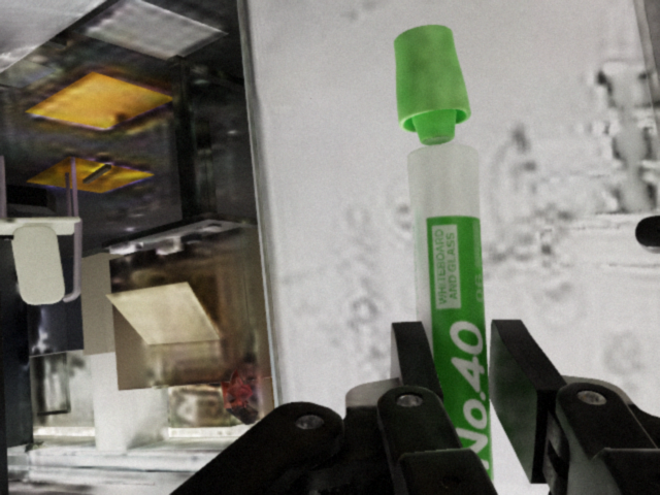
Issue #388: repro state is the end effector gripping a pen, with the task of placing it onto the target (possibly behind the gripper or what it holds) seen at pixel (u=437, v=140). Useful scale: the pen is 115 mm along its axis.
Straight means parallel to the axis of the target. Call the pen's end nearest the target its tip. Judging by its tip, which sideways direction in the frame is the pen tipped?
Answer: Right
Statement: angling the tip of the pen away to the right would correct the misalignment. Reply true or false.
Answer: false
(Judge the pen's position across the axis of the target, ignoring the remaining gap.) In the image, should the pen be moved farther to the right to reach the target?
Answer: No
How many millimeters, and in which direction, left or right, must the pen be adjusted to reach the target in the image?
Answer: 0.7 mm, left
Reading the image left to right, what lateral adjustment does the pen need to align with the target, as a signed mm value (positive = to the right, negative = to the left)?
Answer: -0.7 mm
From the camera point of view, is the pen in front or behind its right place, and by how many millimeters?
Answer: Behind, 2.7 mm
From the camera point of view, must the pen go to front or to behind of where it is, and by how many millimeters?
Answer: To front, 2.7 mm
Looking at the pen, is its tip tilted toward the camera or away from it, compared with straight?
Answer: away
